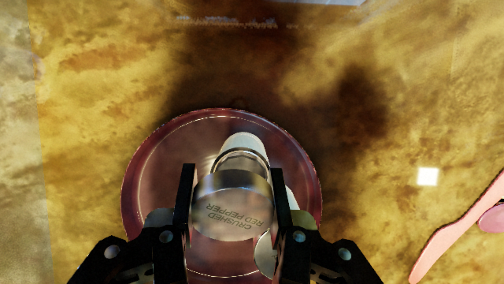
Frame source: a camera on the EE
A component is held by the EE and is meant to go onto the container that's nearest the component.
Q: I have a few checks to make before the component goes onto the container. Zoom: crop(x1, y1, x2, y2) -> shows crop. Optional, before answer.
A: crop(160, 110, 320, 270)
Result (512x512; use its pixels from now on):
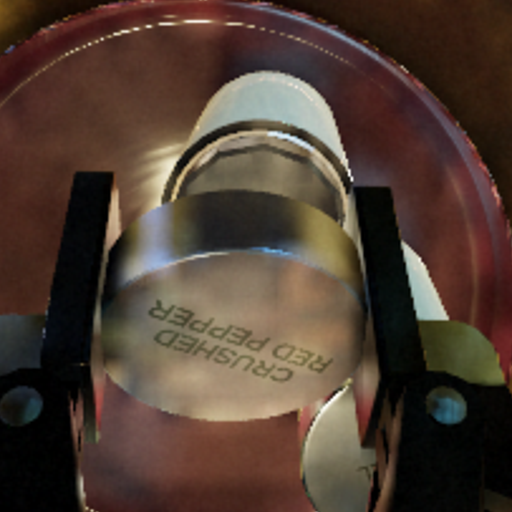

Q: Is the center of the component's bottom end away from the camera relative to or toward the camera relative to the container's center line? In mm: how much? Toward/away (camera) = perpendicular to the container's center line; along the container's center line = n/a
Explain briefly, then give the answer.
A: Leading end at [234, 282], container at [258, 232]
Gap along the axis ≈ 31.4 mm
Pushed straight on, it lands at [243, 224]
Its miss has a component of 6.7 px toward the camera
Scale that way ≈ 4.68 px/mm
Offset = 6.7 / 4.68 = 1.4 mm
Final answer: toward, 1.4 mm

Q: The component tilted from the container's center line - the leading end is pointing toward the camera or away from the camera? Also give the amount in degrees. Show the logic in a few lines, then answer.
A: Leading end at [234, 282]
10 mm back along its center line: [234, 331]
If it were straight, that would be at [230, 307]
The difference has a component of 27.2 px away from the camera
At about 5.97 px/mm, that's 27.2 / 5.97 = 4.6 mm
Its tail end leans asin(4.6 / 10) = 27° that way, so its leading end points toward the camera
Final answer: toward, 27°

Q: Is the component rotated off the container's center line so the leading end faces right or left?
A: left

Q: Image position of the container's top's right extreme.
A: [349, 243]

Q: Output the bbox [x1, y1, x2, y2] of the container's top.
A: [166, 143, 348, 318]

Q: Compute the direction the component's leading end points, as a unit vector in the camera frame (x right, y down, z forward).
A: [-0.06, -0.61, 0.79]

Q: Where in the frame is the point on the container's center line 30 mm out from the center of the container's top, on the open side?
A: [252, 289]

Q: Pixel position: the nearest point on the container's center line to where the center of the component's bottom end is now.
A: [252, 293]
